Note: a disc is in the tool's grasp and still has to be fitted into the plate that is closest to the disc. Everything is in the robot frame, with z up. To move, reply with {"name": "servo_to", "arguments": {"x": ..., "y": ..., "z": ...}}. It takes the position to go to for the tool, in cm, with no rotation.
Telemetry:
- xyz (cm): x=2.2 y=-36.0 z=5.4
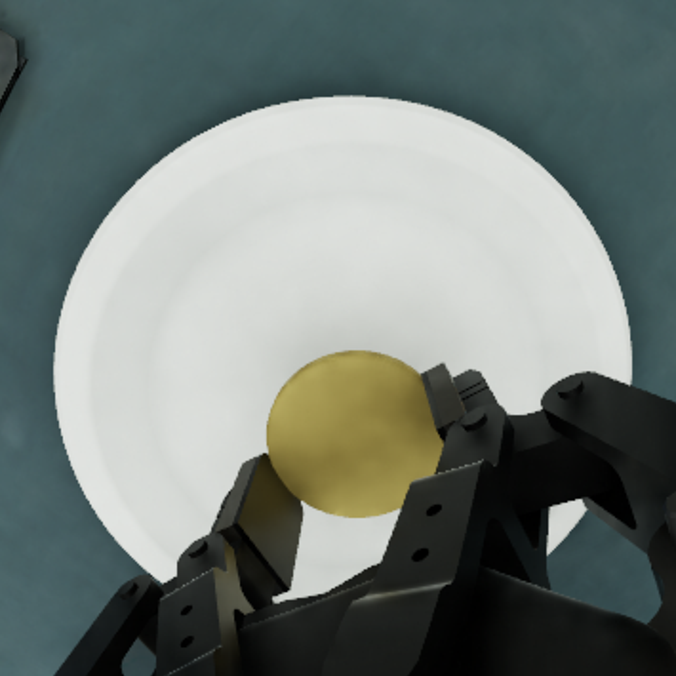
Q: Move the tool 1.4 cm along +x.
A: {"name": "servo_to", "arguments": {"x": 3.6, "y": -36.0, "z": 5.4}}
